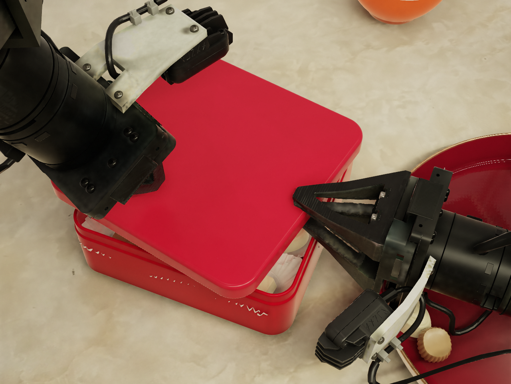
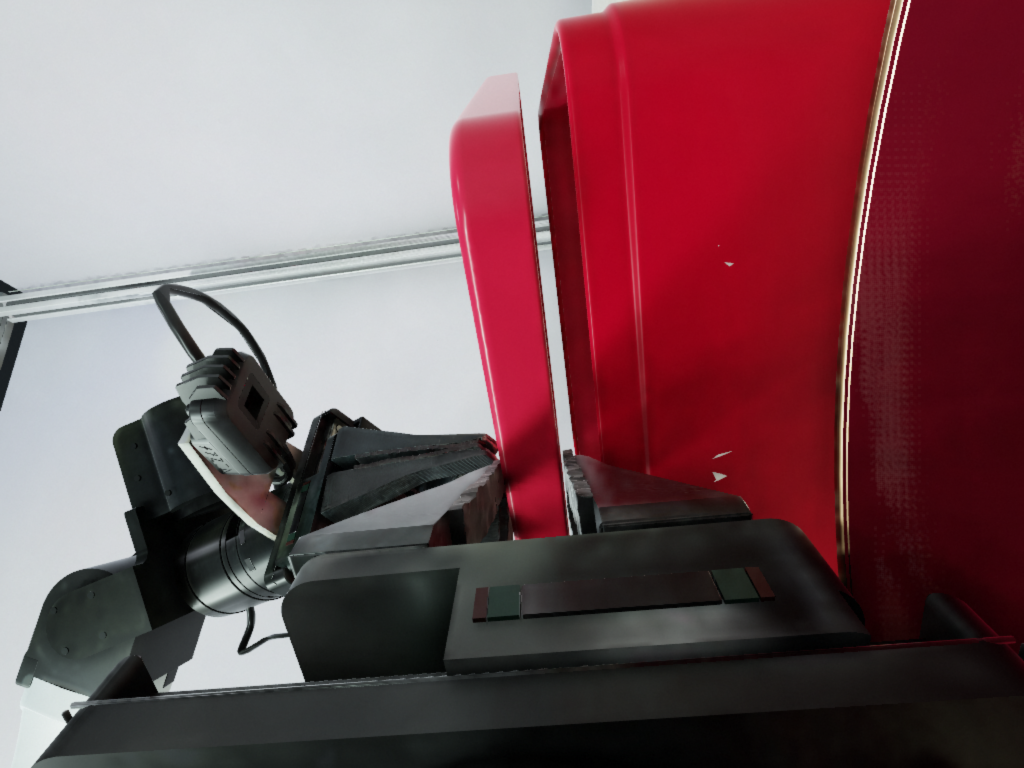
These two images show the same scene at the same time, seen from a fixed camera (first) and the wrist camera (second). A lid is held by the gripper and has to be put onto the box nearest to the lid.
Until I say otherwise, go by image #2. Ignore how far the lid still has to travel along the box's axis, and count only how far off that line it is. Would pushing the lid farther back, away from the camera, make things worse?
Yes
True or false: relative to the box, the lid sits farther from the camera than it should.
True
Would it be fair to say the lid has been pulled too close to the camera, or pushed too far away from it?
pushed
